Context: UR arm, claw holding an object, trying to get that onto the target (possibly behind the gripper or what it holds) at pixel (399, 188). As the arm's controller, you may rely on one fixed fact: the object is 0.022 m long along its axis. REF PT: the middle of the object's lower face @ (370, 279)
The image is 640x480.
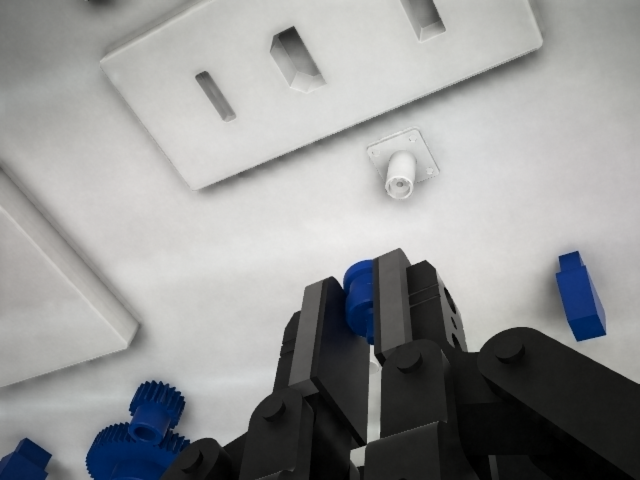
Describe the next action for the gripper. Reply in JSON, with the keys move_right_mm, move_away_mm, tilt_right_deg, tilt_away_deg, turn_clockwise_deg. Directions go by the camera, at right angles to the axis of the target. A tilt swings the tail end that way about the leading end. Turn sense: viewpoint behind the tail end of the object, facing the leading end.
{"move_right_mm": 3.8, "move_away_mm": -3.9, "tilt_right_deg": -8, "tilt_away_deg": 1, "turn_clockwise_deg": 0}
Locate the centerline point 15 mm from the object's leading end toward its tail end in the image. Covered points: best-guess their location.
(373, 320)
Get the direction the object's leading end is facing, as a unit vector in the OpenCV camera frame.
[0.02, -0.60, 0.80]
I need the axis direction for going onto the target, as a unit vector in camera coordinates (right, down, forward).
[0.17, -0.61, 0.78]
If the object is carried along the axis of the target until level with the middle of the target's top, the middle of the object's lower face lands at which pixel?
(384, 197)
